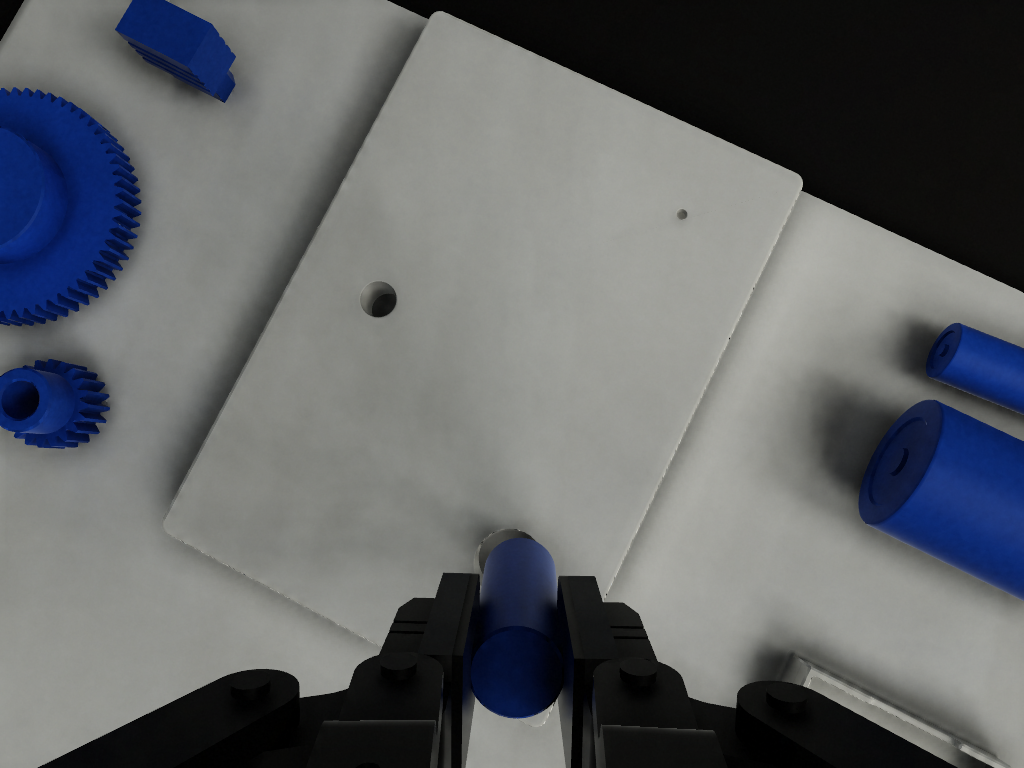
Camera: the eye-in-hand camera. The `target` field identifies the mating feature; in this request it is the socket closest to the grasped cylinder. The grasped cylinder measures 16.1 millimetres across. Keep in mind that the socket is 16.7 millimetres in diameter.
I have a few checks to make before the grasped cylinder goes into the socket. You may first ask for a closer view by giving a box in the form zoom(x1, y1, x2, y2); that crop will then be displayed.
zoom(380, 470, 640, 730)
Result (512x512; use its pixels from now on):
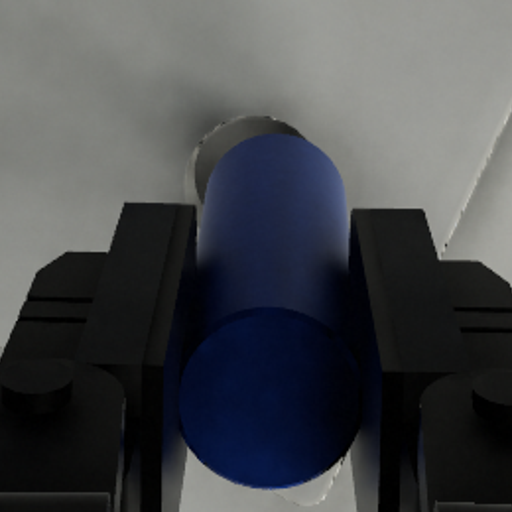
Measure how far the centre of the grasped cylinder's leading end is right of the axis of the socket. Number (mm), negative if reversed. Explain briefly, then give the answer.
Leading end at (275, 200), socket at (254, 186)
Gap along the axis ≈ 11.7 mm
Pushed straight in, it lands at (277, 188)
Its miss has a component of 23.2 px right
Scale that way ≈ 8.2 px/mm
Offset = 23.2 / 8.2 = 2.8 mm
Answer: 2.8
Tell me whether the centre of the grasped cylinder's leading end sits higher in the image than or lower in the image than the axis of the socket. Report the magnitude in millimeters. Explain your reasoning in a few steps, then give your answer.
Leading end at (275, 200), socket at (254, 186)
Gap along the axis ≈ 11.7 mm
Pushed straight in, it lands at (277, 188)
Its miss has a component of 2.1 px down in the image
Scale that way ≈ 8.35 px/mm
Offset = 2.1 / 8.35 = 0.3 mm
Answer: lower, 0.3 mm
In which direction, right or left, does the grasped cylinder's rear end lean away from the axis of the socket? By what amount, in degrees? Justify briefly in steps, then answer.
Leading end at (275, 200)
30 mm back along its center line: (271, 307)
If it were straight, that would be at (268, 240)
The difference has a component of 3.6 px right
At about 10.44 px/mm, that's 3.6 / 10.44 = 0.3 mm
Its rear end leans asin(0.3 / 30) = 1° that way, so its leading end points left
Answer: right, 1°
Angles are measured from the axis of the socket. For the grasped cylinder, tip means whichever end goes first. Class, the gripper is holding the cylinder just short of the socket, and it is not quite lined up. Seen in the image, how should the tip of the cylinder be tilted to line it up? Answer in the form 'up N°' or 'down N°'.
down 12°
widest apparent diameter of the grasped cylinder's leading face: 140 px
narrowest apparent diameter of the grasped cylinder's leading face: 135 px
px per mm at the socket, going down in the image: 8.3
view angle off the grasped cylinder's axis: 20°
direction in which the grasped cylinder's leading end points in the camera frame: [0.02, -0.11, 0.99]
